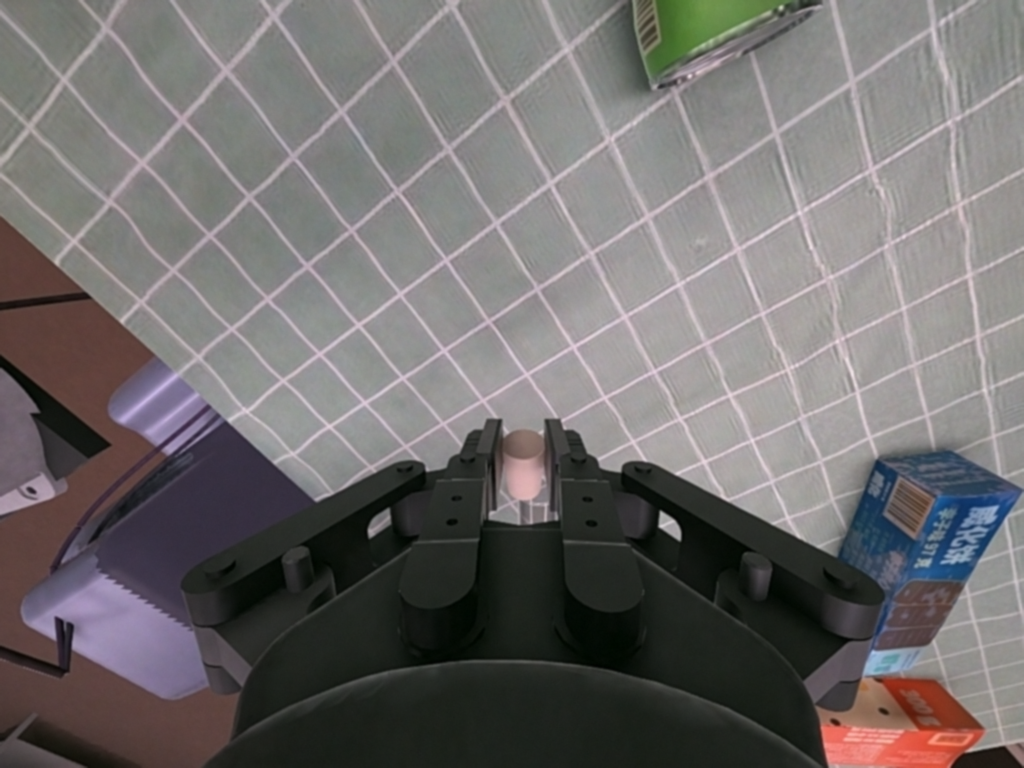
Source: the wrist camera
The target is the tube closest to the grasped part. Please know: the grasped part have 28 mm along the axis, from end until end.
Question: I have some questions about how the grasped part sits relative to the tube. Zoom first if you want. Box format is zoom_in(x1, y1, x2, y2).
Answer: zoom_in(460, 410, 570, 520)
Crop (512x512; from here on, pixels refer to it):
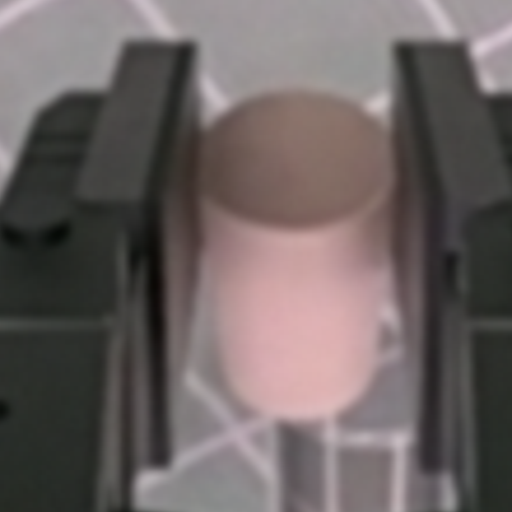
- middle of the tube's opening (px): [364, 368]
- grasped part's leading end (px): [298, 360]
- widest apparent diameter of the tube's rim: 171 px
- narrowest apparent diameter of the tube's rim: 118 px
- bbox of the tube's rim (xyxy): [279, 312, 450, 430]
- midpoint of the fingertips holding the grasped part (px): [296, 169]
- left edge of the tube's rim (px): [278, 367]
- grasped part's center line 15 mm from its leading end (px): [297, 254]
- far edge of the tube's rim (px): [363, 311]
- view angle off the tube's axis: 48 deg
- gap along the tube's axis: 1.7 mm
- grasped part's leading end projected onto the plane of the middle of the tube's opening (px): [298, 373]

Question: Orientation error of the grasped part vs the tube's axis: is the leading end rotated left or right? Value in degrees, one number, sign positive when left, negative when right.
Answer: 0

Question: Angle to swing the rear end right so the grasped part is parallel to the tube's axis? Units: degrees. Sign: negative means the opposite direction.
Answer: 0

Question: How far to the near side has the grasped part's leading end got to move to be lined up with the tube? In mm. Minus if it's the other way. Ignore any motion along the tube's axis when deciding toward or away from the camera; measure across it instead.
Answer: -0.8

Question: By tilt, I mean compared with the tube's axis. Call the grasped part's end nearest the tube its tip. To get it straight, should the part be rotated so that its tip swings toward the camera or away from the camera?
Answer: Toward the camera
